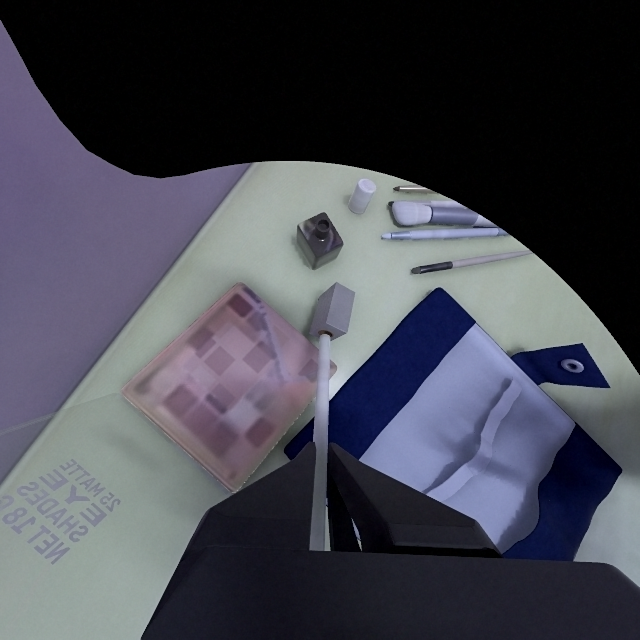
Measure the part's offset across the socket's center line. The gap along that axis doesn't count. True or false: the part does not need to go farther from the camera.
False
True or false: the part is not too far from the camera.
True
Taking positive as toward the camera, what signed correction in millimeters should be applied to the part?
-3.6 mm
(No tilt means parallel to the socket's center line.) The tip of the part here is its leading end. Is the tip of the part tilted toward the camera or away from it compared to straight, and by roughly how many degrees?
Away from the camera, 13°
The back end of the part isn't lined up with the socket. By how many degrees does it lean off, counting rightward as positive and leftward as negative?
+9°
